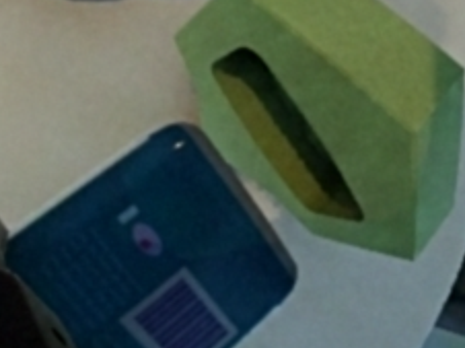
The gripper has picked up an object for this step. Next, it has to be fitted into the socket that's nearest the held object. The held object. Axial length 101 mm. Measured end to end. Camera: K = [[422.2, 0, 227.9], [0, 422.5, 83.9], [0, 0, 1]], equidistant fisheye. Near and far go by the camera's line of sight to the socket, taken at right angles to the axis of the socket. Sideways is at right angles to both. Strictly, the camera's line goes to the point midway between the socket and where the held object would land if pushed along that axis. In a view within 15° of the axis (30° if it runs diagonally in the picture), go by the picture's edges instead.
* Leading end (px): (231, 199)
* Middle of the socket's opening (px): (283, 141)
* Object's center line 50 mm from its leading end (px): (92, 312)
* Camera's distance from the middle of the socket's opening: 13.3 cm
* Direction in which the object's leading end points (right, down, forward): [0.72, -0.52, 0.46]
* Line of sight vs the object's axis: 72°
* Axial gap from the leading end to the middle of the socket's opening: 25.4 mm
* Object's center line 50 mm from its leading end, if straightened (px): (94, 311)
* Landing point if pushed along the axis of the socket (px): (292, 145)
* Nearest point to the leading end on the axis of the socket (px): (223, 194)

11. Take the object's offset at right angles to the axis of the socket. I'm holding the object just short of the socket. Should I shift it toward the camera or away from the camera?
I should shift it away from the camera.

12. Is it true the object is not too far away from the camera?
Yes

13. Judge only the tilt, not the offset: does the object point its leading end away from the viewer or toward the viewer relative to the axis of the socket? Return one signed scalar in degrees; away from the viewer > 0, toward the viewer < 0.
5

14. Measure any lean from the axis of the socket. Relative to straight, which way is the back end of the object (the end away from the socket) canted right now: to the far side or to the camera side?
Camera side
